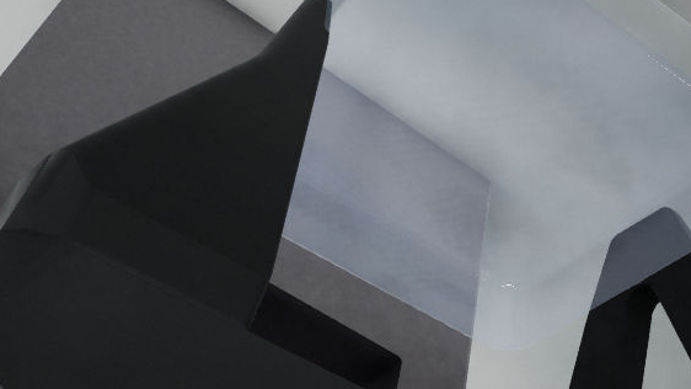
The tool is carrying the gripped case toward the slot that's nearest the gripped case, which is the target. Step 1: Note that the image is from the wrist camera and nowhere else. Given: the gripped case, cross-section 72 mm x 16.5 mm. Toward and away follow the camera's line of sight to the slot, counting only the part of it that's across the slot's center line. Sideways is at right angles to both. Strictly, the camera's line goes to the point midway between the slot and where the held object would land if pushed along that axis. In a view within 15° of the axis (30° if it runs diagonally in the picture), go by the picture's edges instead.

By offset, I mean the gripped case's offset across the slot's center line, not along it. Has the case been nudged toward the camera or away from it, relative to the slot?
Away from it
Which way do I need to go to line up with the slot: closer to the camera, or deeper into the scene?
Closer to the camera.
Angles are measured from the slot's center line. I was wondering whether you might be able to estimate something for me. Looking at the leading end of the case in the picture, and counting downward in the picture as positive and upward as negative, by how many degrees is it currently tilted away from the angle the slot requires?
+2°
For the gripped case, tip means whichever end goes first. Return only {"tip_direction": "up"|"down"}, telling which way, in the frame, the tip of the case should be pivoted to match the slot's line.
{"tip_direction": "up"}
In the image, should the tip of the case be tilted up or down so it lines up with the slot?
up
